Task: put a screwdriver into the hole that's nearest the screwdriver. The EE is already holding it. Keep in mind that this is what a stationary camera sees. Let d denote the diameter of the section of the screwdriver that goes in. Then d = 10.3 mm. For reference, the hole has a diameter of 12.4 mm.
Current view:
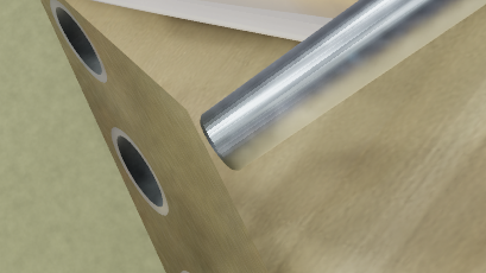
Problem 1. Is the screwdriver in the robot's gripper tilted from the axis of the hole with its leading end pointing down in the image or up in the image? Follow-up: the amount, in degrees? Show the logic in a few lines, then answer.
Leading end at (217, 144)
20 mm back along its center line: (336, 61)
If it were straight, that would be at (340, 68)
The difference has a component of 8.0 px up in the image
At about 7.08 px/mm, that's 8.0 / 7.08 = 1.1 mm
Its rear end leans asin(1.1 / 20) = 3° that way, so its leading end points down in the image
Answer: 3 degrees down
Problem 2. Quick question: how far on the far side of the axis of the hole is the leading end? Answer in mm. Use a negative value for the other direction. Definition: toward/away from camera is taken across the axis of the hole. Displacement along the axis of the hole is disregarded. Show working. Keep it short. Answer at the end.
Leading end at (217, 144), hole at (140, 171)
Gap along the axis ≈ 10.8 mm
Pushed straight in, it lands at (157, 182)
Its miss has a component of 9.0 px away from the camera
Scale that way ≈ 1.47 px/mm
Offset = 9.0 / 1.47 = 6.1 mm
Answer: +6.1
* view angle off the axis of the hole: 77 degrees
